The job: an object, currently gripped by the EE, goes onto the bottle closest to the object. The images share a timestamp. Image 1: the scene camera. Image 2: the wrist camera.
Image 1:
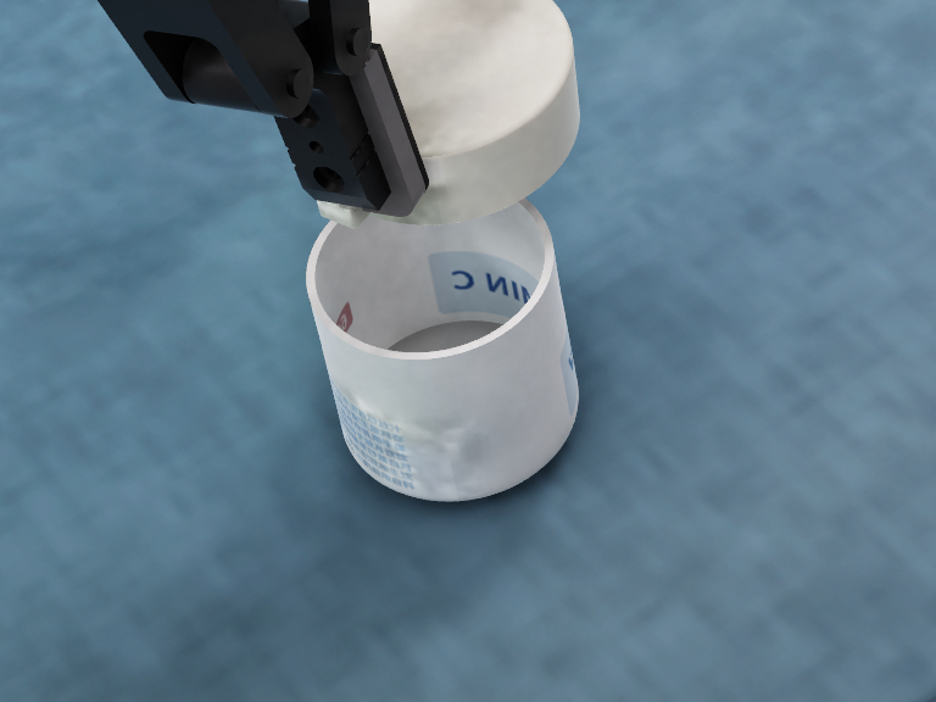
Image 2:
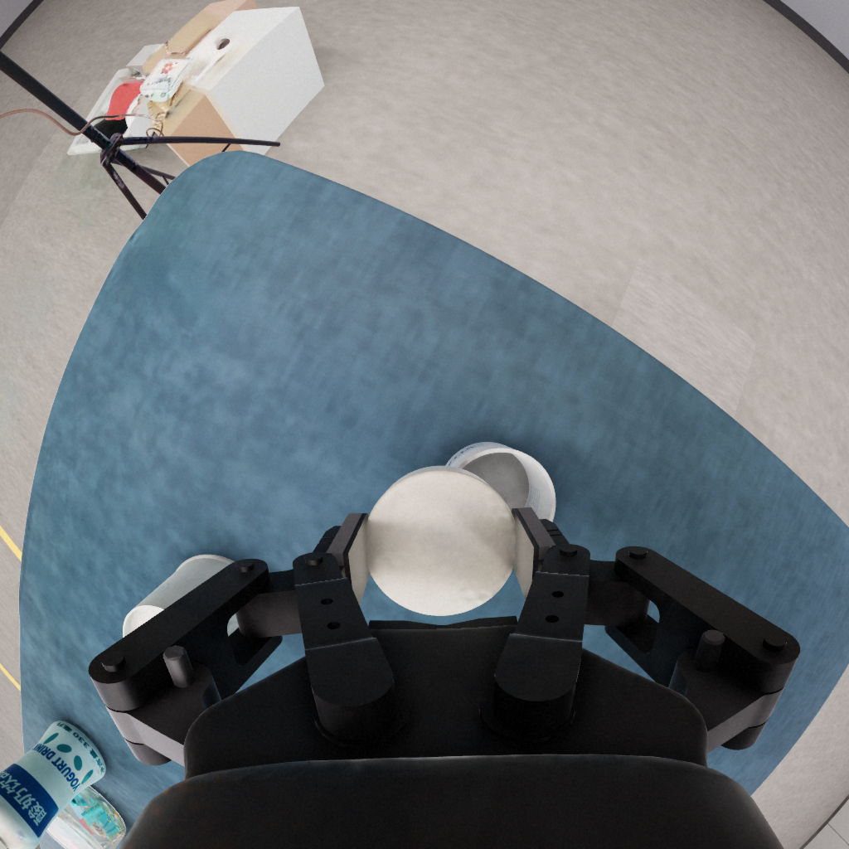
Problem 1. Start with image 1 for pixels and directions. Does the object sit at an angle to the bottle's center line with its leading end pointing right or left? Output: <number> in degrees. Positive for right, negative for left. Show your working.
Leading end at (446, 128)
10 mm back along its center line: (438, 91)
If it were straight, that would be at (438, 92)
The difference has a component of 0.5 px left
At about 5.16 px/mm, that's 0.5 / 5.16 = 0.1 mm
Its tail end leans asin(0.1 / 10) = 1° that way, so its leading end points right
So: 1
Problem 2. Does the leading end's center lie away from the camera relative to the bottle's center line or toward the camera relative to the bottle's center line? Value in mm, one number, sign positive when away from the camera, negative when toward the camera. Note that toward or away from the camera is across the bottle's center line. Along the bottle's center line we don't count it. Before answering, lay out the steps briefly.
Image 1: leading end at (446, 128), bottle at (429, 263)
Image 2: leading end at (440, 532), bottle at (500, 506)
Let g be the gap along the axis, d the offset away from image 1's camera, and s the offset to the right in image 1
s ≈ 8.4 mm
In image 1 it looks 25.2 mm out along the axis: 0.68 g + 0.73 d - 0.01 s = 25.2
In image 2 it looks -24.4 mm across the axis (right is positive): -1.0 d + 0.04 s = -24.4
Solving: g = 10.6 mm, d = 24.7 mm
So: 24.7
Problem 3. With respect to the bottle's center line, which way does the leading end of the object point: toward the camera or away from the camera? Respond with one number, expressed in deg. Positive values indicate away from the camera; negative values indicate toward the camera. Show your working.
Leading end at (446, 128)
10 mm back along its center line: (438, 91)
If it were straight, that would be at (438, 92)
The difference has a component of 0.9 px away from the camera
At about 3.58 px/mm, that's 0.9 / 3.58 = 0.3 mm
Its tail end leans asin(0.3 / 10) = 2° that way, so its leading end points toward the camera
So: -2
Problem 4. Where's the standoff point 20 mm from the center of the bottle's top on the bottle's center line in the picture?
(414, 192)
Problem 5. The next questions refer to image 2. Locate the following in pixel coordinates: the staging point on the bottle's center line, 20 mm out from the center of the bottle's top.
(508, 516)
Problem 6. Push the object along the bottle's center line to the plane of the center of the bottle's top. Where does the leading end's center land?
(439, 526)
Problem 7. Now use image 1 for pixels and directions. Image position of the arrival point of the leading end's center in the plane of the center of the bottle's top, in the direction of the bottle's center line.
(453, 165)
